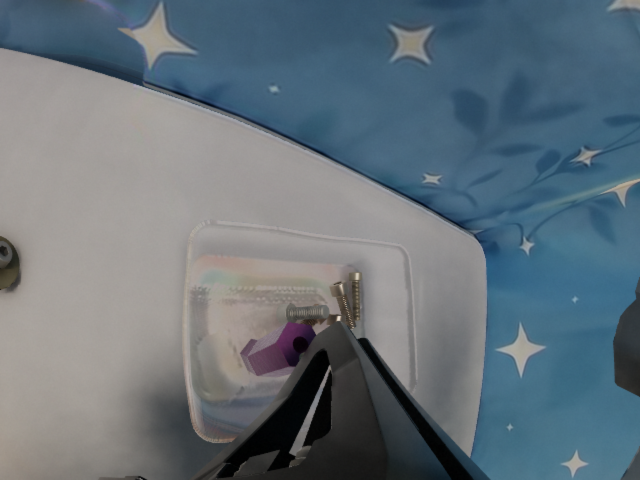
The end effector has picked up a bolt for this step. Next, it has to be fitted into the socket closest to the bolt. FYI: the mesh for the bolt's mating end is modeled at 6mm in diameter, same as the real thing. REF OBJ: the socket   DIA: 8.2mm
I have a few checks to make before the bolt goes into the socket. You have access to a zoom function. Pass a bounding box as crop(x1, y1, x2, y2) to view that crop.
crop(250, 300, 350, 400)
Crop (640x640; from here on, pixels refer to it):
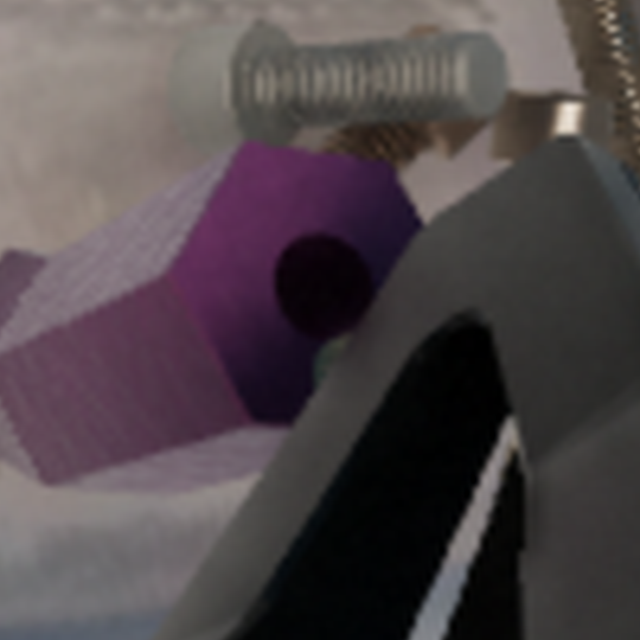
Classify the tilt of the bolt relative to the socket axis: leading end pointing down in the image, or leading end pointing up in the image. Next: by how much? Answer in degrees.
Hard to tell from this view: somewhere between 21° up and 14° down. A closer look or another angle would help.
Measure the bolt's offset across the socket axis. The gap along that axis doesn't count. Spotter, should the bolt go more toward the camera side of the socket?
No
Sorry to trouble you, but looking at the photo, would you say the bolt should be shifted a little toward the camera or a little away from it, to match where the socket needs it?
away
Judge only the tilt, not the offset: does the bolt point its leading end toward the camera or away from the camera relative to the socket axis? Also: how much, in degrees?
Can't tell exactly from this view: somewhere between 36° toward and 1° toward. A closer look or another angle would help.
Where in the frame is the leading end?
[341, 380]
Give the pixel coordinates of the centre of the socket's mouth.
[324, 287]
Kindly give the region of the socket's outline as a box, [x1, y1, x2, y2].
[273, 232, 374, 342]
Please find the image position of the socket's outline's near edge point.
[278, 304]
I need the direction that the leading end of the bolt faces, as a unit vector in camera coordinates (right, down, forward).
[-0.65, 0.46, 0.61]
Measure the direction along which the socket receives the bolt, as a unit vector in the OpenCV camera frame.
[-0.53, 0.50, 0.69]
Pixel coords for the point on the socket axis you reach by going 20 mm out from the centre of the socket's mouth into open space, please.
[476, 219]
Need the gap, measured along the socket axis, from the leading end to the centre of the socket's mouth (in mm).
3
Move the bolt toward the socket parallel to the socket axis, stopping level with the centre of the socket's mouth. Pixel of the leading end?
[323, 386]
